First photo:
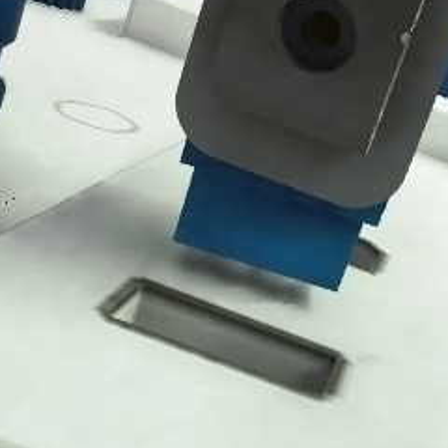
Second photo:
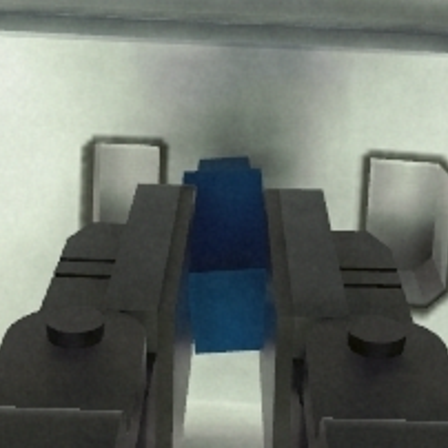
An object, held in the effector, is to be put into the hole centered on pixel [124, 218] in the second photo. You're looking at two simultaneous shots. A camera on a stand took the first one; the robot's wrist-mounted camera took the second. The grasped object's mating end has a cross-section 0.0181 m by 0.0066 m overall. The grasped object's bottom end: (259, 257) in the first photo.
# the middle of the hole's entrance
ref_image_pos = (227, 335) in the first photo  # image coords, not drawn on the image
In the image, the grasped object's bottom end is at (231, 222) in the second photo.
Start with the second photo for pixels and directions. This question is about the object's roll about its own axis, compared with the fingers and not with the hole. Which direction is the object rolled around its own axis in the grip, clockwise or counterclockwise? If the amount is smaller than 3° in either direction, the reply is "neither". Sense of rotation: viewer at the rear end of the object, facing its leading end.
counterclockwise
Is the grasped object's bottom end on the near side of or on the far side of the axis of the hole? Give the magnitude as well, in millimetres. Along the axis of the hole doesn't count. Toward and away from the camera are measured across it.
near side, 2.2 mm
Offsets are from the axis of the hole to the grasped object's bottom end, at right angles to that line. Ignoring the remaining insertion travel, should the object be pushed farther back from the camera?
Yes.
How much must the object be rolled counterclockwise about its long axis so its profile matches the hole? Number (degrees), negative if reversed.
-9
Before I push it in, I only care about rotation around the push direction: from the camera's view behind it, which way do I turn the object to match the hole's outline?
Clockwise
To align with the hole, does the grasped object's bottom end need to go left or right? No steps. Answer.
left
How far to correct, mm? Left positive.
13.8 mm
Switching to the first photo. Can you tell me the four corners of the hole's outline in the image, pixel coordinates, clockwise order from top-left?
(106, 313), (141, 281), (336, 355), (321, 393)
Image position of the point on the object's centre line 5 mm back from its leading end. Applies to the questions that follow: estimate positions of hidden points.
(274, 215)
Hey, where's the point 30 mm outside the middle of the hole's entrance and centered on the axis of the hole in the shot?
(334, 29)
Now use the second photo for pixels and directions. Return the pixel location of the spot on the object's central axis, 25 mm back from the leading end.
(231, 307)
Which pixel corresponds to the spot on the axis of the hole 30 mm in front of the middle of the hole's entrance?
(102, 320)
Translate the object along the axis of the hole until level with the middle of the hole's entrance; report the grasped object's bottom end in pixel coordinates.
(231, 214)
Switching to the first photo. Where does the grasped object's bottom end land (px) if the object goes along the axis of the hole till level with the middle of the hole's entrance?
(250, 282)
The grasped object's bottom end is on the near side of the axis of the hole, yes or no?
no
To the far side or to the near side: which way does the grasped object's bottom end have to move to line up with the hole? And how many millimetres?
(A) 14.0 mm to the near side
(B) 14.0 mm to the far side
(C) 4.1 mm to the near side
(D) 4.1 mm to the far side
A
